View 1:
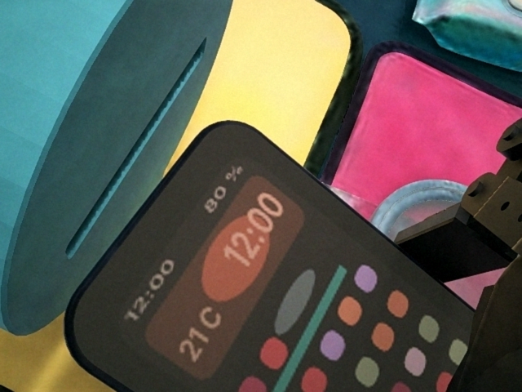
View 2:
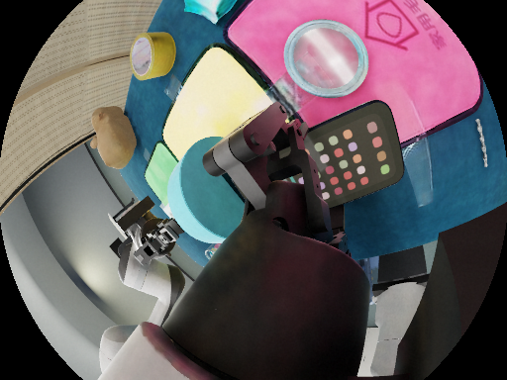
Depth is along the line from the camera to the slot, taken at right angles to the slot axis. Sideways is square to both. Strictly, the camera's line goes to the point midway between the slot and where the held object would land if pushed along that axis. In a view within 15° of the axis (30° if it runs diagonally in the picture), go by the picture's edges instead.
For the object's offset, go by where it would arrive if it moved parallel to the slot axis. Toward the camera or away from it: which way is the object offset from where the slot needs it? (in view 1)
Toward

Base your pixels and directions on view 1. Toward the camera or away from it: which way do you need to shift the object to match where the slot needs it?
Away

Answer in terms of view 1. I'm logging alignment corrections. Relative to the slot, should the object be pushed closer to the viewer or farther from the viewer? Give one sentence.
It should be pushed farther from the viewer.

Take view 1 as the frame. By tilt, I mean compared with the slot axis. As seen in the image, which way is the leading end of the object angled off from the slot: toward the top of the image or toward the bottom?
top

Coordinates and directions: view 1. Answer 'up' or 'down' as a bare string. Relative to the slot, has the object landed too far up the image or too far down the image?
down

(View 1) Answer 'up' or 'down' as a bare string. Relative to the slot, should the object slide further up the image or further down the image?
up

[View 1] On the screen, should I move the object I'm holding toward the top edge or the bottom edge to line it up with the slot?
top

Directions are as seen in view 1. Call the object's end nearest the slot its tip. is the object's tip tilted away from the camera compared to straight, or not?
no

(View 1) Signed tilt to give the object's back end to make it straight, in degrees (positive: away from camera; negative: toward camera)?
-9°

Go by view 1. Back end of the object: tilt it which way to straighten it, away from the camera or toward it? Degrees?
Toward the camera, 9°
